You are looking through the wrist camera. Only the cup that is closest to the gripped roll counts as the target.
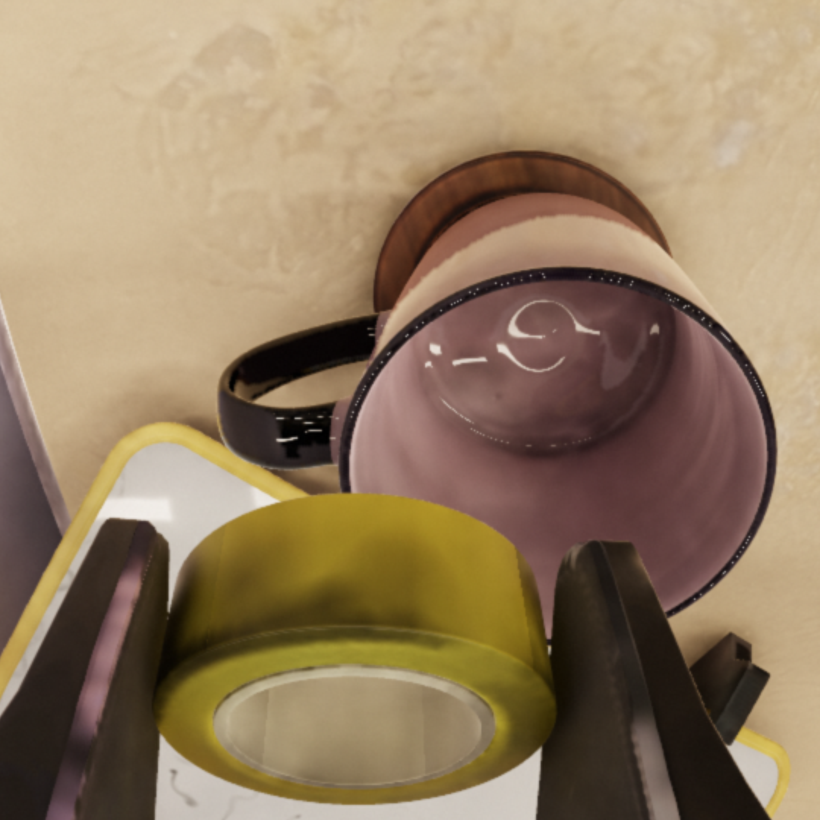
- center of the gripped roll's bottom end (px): [356, 615]
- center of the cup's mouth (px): [560, 485]
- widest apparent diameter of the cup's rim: 415 px
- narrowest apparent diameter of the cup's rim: 353 px
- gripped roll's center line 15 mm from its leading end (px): [354, 718]
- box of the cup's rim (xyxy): [352, 283, 763, 638]
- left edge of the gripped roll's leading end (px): [179, 617]
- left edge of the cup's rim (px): [350, 473]
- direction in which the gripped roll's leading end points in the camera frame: [0.03, -0.64, 0.77]
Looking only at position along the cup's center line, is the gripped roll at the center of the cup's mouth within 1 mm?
no
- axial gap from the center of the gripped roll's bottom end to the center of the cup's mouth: 58.2 mm
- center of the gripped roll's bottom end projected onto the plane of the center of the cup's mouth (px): [408, 409]
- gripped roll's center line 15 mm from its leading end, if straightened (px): [333, 701]
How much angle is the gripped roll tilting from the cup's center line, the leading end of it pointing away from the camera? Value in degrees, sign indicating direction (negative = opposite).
-13
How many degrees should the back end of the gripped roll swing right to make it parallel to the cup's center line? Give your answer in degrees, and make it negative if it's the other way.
-9
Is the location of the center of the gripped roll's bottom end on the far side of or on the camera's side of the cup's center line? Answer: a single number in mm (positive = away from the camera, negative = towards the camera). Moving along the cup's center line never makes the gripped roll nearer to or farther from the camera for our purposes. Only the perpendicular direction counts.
-15.5
